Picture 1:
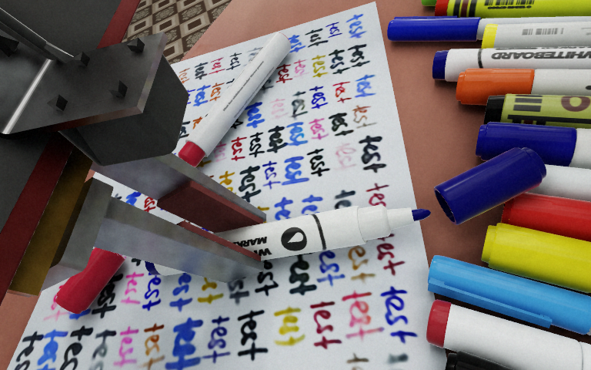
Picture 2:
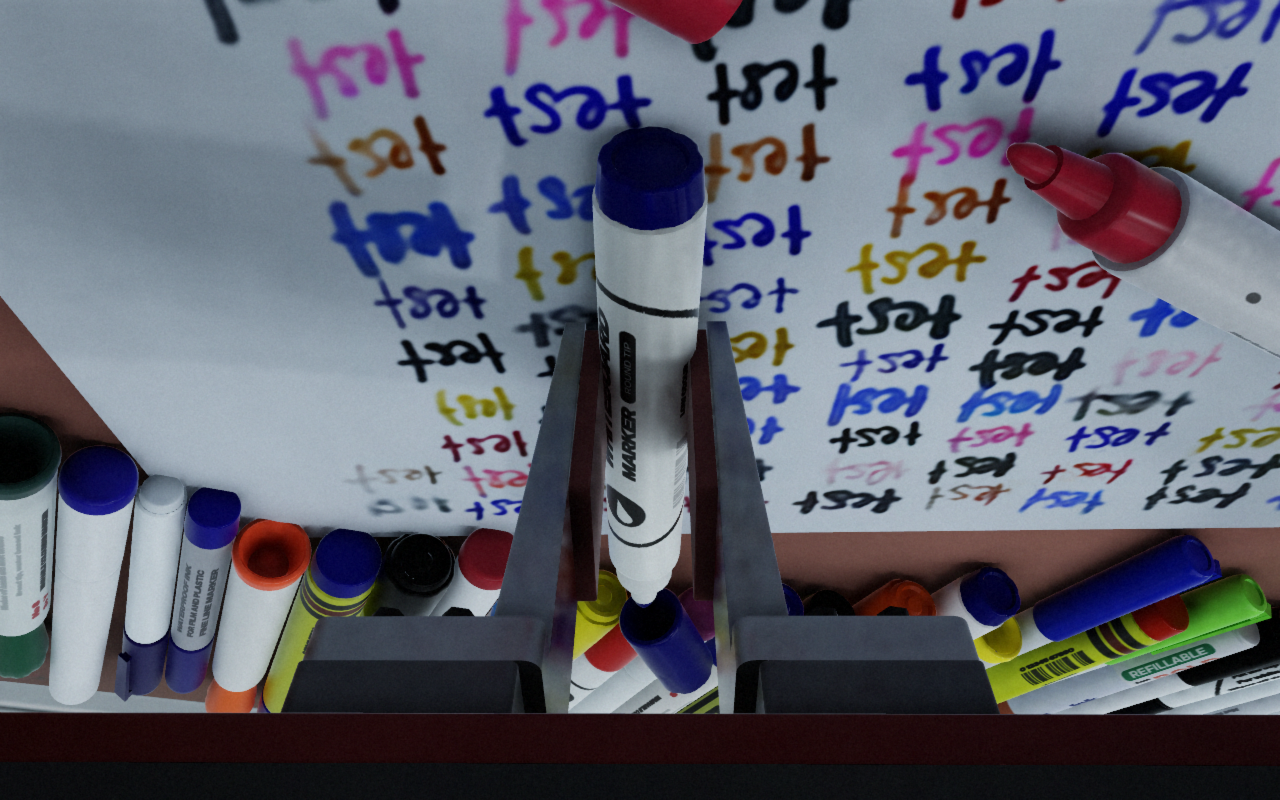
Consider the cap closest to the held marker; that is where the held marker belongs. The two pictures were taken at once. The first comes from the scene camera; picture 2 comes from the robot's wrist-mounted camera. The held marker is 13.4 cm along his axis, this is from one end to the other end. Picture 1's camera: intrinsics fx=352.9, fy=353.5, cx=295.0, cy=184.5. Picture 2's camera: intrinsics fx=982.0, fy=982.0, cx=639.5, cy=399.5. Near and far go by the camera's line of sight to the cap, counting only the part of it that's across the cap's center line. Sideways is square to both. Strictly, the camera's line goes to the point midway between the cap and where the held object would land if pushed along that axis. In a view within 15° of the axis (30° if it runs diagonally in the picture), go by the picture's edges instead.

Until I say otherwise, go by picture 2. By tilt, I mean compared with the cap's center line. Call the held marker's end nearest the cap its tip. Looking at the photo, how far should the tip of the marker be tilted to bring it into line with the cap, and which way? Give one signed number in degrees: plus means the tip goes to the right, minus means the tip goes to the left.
15°
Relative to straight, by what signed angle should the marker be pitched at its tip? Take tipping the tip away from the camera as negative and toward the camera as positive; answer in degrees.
+10°
